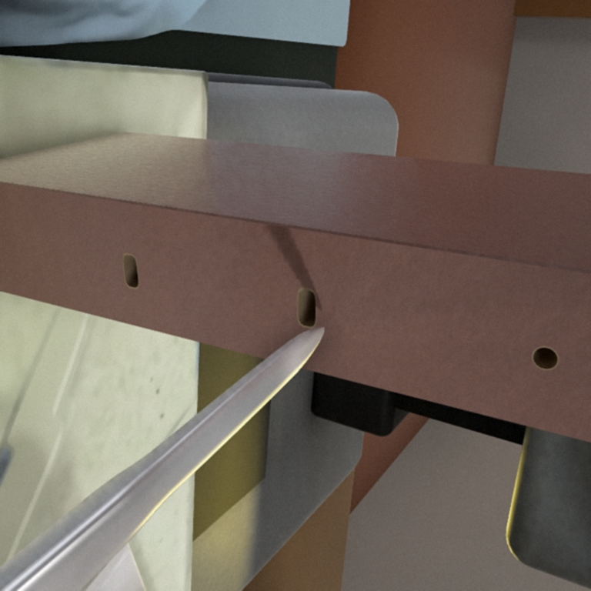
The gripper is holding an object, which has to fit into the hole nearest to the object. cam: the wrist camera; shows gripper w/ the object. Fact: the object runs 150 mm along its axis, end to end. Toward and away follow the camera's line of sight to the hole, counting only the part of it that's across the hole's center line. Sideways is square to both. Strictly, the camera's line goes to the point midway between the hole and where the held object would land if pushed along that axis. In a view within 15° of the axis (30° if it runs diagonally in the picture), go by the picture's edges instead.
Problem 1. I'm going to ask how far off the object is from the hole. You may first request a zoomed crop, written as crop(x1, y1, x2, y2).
crop(210, 250, 370, 410)
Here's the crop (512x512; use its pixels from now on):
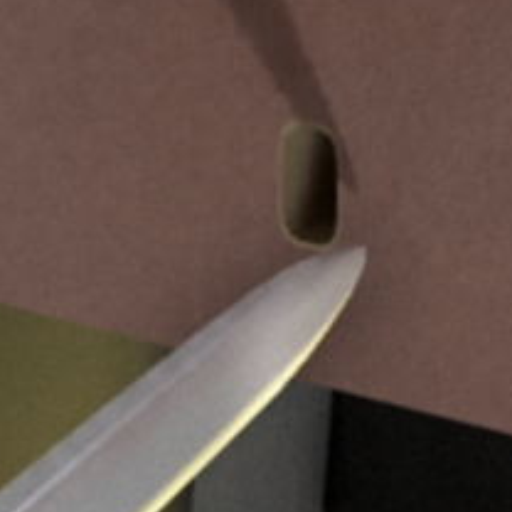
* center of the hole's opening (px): (309, 186)
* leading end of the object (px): (363, 254)
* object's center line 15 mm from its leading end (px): (238, 364)
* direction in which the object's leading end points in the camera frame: [0.40, -0.28, 0.87]
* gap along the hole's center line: 2 mm
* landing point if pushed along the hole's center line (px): (384, 236)
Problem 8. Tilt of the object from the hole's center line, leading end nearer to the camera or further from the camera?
further
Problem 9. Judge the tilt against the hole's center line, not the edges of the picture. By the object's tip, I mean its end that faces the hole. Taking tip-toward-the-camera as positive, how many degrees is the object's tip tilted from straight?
-7 degrees
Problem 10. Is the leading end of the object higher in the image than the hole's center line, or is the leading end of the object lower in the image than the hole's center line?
lower
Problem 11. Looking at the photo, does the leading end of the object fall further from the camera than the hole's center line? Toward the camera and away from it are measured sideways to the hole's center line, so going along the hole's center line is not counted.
no
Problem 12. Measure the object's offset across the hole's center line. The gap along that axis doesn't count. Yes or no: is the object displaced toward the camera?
Yes
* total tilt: 7 deg
